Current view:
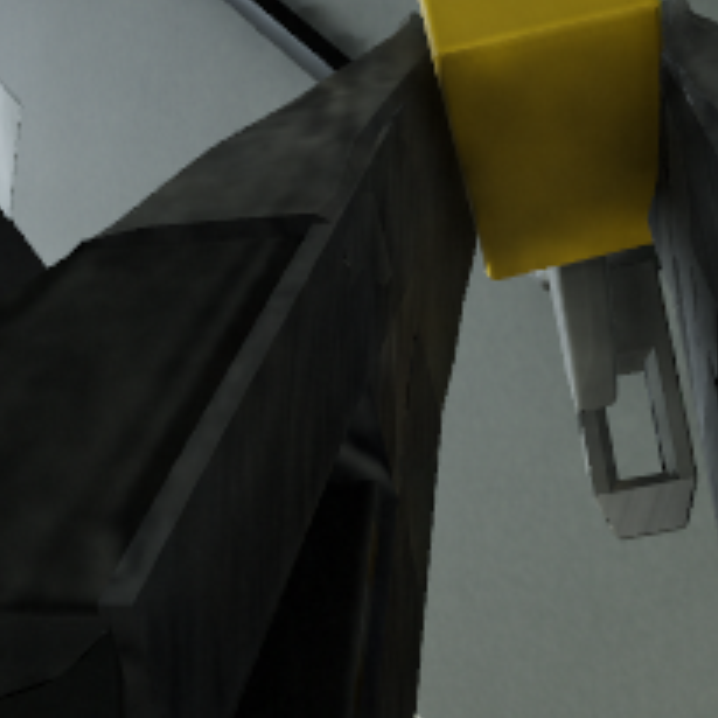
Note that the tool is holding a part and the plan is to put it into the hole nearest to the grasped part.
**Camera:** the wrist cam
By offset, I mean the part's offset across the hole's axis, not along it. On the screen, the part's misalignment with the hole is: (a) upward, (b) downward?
(a) upward
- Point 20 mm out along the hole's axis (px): (634, 393)
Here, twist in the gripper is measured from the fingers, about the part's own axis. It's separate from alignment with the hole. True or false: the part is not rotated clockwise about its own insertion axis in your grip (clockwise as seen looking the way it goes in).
True
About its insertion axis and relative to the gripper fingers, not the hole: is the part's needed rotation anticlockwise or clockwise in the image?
clockwise
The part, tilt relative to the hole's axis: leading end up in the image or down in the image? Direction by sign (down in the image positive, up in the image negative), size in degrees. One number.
+20
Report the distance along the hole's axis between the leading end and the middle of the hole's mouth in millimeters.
Unclear from nearly end-on: about 0 to 7 mm. A side view would help.
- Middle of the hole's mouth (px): (632, 419)
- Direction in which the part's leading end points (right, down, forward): [0.13, 0.57, 0.81]
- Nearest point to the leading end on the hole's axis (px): (632, 415)
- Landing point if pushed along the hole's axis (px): (593, 393)
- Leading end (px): (593, 389)
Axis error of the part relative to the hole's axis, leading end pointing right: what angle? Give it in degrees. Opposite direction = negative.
+2
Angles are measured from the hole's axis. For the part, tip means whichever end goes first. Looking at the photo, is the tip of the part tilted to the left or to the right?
To the right.
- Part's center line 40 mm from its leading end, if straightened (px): (577, 302)
